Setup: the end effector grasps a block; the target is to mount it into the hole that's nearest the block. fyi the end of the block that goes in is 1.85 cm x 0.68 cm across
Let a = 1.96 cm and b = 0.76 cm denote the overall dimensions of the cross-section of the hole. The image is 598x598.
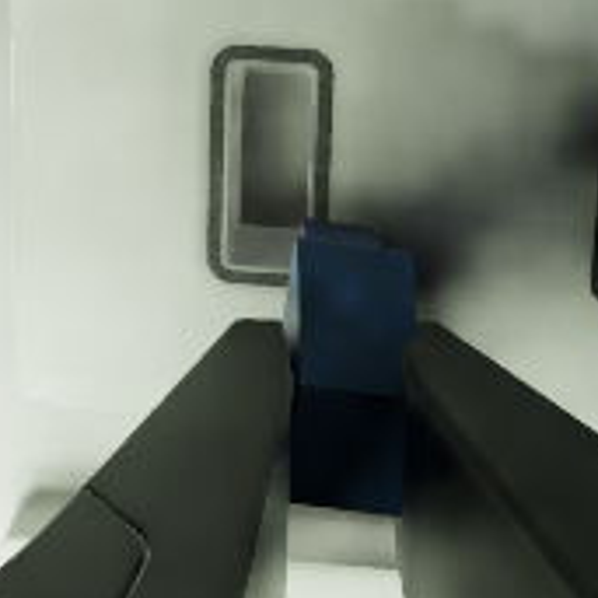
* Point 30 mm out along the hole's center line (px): (233, 299)

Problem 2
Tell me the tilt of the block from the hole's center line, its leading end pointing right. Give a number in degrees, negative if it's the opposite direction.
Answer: -7

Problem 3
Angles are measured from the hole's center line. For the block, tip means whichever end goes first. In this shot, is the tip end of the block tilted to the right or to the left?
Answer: It's tilted to the left.
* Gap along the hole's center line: 1.0 mm

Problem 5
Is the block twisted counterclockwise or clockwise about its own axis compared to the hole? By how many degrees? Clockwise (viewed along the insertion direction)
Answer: Clockwise, 7 degrees

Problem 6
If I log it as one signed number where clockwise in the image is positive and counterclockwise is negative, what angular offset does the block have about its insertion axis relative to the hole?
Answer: 7°

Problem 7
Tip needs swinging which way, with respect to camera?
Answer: Toward the camera.

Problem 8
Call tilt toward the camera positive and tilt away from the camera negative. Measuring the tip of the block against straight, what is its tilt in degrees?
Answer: -2°

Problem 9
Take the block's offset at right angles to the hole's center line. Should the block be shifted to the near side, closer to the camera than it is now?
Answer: Yes

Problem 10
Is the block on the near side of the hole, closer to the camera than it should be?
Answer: No
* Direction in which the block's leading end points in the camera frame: [-0.01, -0.20, 0.98]

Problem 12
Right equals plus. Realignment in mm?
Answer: -7.3 mm
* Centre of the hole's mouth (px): (269, 169)
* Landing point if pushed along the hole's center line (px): (324, 310)
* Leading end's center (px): (323, 314)
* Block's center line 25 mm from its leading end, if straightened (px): (310, 452)

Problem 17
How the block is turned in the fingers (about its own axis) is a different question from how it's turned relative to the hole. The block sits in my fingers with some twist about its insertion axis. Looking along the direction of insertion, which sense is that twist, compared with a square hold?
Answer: Clockwise

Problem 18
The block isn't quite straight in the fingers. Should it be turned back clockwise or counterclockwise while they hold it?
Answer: It should be turned back counterclockwise, 7 degrees.
